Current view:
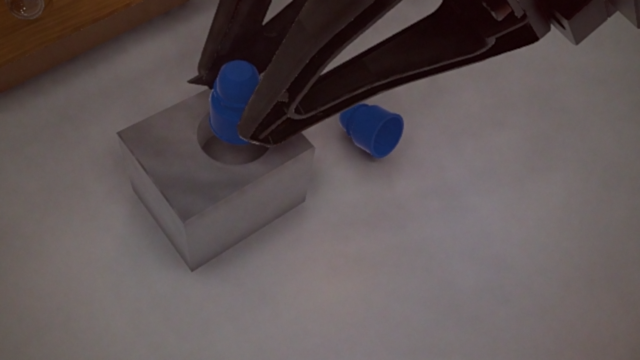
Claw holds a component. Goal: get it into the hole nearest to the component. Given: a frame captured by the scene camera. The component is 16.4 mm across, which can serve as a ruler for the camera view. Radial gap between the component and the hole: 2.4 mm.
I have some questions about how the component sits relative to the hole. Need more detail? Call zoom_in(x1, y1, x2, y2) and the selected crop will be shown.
zoom_in(140, 40, 290, 190)
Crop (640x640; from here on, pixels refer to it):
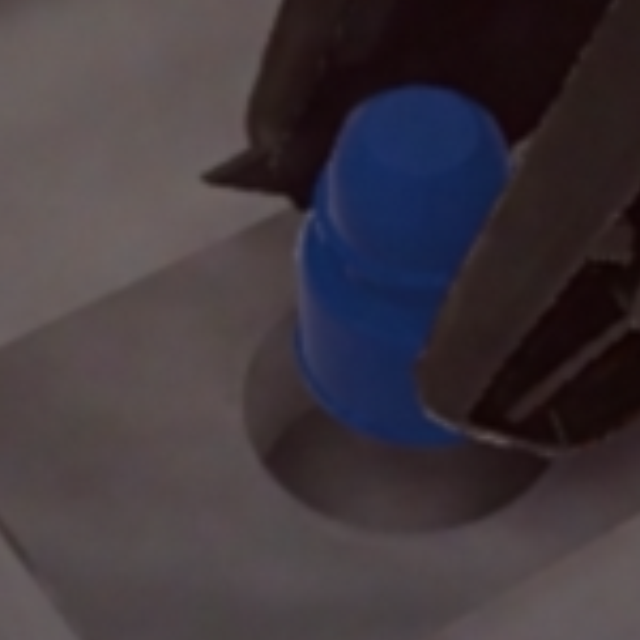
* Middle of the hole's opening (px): (406, 399)
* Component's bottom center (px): (425, 344)
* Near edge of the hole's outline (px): (406, 534)
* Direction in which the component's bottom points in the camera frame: [-0.10, 0.53, 0.84]
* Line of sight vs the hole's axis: 36.8 degrees
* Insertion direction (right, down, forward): [-0.12, 0.53, 0.84]

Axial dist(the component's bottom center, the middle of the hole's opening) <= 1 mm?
No
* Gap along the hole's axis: 4.1 mm
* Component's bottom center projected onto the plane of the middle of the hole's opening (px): (425, 382)
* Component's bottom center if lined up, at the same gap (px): (406, 361)

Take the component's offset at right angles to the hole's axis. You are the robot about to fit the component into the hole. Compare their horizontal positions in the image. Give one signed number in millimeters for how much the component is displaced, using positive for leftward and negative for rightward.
-1.2 mm

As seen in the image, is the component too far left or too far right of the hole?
Too far right

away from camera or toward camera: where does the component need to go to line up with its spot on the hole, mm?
toward camera, 1.4 mm

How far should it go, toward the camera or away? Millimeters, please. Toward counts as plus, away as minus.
+1.4 mm

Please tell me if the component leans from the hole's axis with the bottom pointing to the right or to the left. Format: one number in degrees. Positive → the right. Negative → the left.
0.9
